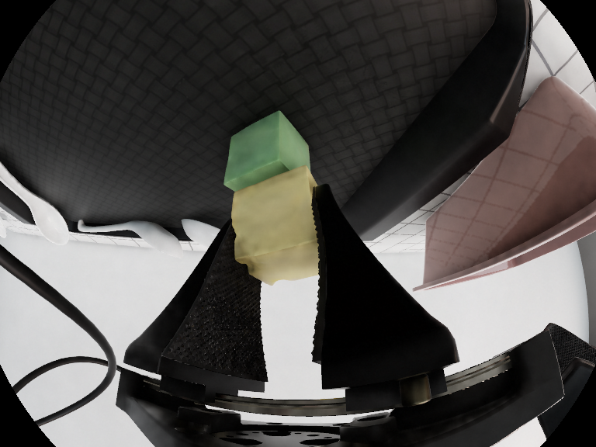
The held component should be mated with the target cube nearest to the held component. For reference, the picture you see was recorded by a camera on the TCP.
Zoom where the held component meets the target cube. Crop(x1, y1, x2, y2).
crop(170, 120, 360, 310)
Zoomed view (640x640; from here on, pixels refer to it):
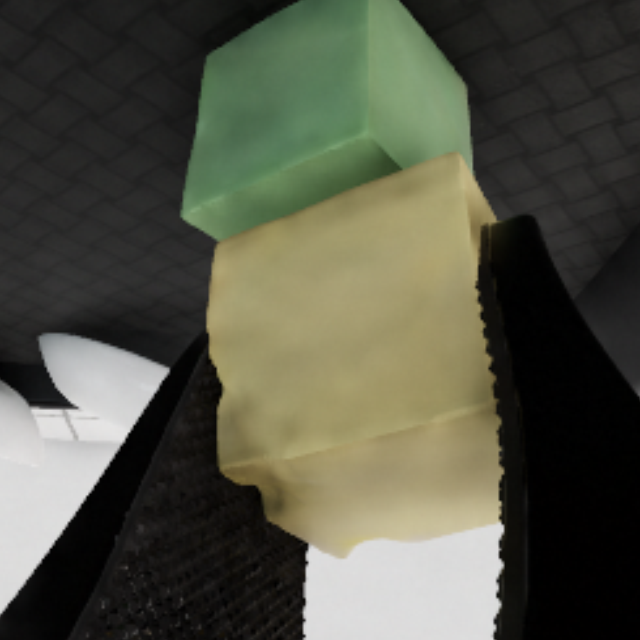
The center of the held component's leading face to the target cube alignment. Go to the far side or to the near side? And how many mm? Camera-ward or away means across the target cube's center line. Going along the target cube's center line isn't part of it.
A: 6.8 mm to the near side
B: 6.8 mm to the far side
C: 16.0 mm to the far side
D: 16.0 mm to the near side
B
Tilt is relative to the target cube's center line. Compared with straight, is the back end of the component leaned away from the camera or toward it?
Toward the camera
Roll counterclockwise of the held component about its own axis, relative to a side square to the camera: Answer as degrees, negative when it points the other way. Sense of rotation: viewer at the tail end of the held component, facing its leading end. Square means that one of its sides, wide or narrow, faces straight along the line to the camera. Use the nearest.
22
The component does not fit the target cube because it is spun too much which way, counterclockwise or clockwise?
clockwise
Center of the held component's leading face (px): (385, 266)
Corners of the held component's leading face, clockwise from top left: (214, 238), (460, 144), (536, 292), (331, 355)
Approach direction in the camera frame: [-0.05, -0.92, 0.38]
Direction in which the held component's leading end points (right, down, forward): [-0.09, -0.84, 0.54]
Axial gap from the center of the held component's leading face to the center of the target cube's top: 9.6 mm
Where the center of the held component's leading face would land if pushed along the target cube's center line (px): (383, 208)
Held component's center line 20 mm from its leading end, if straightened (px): (389, 402)
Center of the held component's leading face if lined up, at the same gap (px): (334, 289)
